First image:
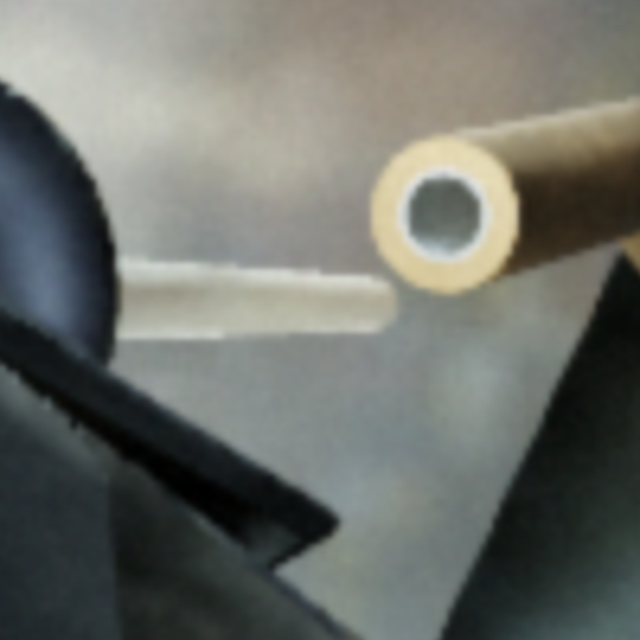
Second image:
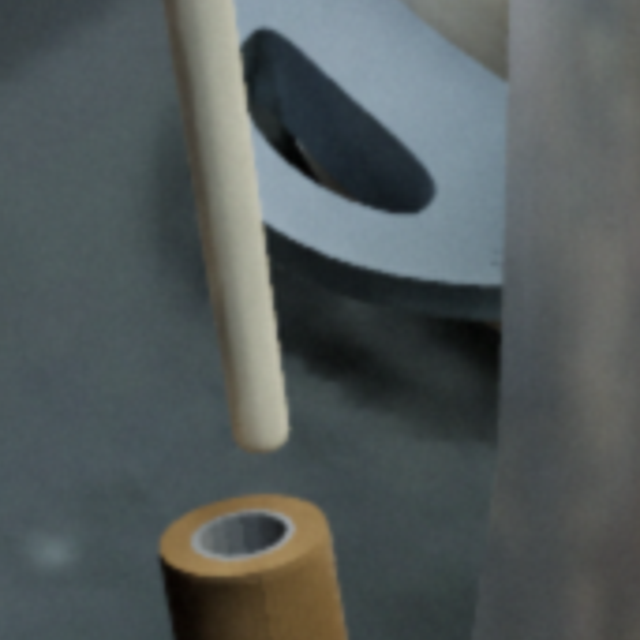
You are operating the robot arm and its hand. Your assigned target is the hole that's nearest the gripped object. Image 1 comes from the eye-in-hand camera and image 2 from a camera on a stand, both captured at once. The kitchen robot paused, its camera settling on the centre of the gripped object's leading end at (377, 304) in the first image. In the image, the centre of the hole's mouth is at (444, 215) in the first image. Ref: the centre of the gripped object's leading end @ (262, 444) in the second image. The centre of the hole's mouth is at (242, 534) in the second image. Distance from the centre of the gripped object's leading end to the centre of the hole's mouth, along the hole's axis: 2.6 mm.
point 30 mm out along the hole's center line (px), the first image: (298, 252)
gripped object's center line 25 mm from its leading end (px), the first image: (257, 302)
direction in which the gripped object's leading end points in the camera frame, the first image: [0.38, -0.01, 0.93]
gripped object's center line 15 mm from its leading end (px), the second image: (233, 241)
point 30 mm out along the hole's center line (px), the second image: (166, 89)
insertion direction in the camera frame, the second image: [0.16, 0.93, 0.34]
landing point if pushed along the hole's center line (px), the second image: (268, 480)
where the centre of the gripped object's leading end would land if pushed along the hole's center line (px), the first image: (388, 301)
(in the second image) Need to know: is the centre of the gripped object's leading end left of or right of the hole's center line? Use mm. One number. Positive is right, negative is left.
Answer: 2.2
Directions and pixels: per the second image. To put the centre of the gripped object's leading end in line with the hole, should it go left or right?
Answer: left
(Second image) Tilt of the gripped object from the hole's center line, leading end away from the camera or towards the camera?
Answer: away
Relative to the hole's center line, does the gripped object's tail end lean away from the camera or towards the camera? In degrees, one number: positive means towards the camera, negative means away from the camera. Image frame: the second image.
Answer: 6
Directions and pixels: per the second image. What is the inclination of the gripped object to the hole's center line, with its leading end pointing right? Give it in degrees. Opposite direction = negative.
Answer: -1
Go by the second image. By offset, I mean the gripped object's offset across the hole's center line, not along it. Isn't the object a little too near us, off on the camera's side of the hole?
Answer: No
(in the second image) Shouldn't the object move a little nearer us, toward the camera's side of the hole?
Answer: Yes
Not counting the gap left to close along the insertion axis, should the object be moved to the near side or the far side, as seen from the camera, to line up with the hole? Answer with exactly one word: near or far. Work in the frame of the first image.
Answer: near
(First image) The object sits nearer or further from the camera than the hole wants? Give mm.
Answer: Further, 5.6 mm.
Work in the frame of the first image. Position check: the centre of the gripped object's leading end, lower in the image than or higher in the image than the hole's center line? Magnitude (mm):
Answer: 4.7 mm lower
